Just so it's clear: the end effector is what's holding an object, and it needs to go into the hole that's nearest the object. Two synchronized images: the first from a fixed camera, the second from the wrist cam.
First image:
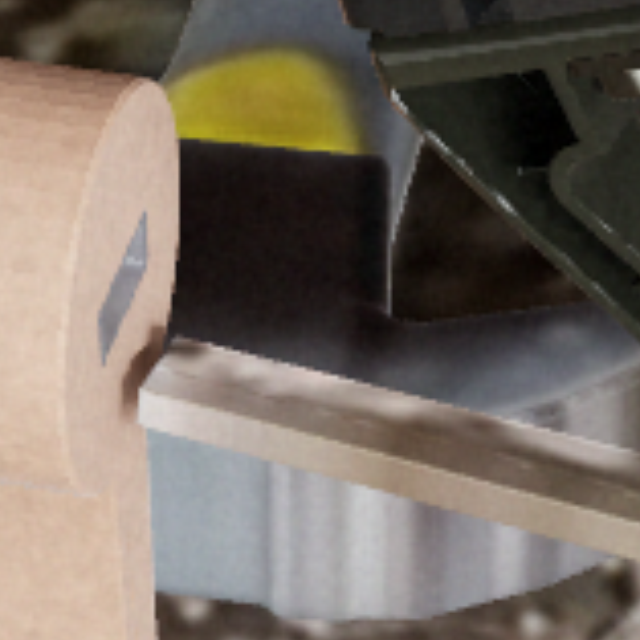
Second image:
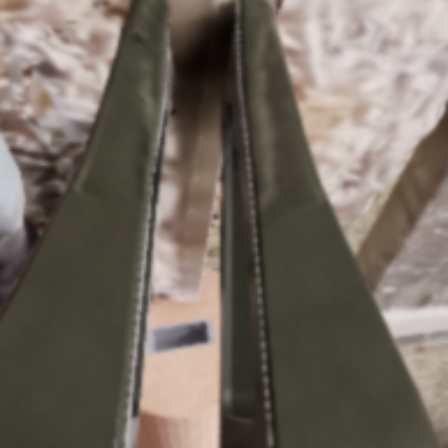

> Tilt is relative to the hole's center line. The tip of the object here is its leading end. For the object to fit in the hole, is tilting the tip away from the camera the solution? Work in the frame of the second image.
Yes

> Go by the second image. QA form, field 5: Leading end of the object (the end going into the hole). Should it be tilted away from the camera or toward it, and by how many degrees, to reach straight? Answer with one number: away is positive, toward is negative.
3°
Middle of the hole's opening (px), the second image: (180, 336)

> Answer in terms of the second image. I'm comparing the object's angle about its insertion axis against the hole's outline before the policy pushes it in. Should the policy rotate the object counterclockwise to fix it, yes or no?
Yes.

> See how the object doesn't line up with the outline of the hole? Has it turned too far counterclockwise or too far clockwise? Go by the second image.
clockwise
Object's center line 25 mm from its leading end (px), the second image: (181, 233)
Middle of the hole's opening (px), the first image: (123, 287)

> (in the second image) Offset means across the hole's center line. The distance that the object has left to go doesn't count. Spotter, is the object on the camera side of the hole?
No

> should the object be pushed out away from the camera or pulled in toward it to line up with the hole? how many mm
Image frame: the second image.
pulled in toward the camera, 9.7 mm
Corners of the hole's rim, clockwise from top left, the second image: (150, 331), (205, 321), (209, 342), (153, 352)
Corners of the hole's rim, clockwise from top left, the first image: (141, 220), (144, 266), (105, 355), (102, 310)
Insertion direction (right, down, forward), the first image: [-0.95, -0.13, 0.29]
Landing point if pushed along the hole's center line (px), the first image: (126, 375)

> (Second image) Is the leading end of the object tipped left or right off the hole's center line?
Left

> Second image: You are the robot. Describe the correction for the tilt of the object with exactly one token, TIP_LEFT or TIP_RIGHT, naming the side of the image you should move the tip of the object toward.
TIP_RIGHT
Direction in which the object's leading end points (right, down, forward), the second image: [-0.12, 0.58, 0.81]
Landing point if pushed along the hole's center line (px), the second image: (176, 298)
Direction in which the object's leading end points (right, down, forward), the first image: [-0.91, -0.22, 0.34]
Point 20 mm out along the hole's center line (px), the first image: (341, 319)
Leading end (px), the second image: (176, 294)
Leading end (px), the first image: (151, 378)
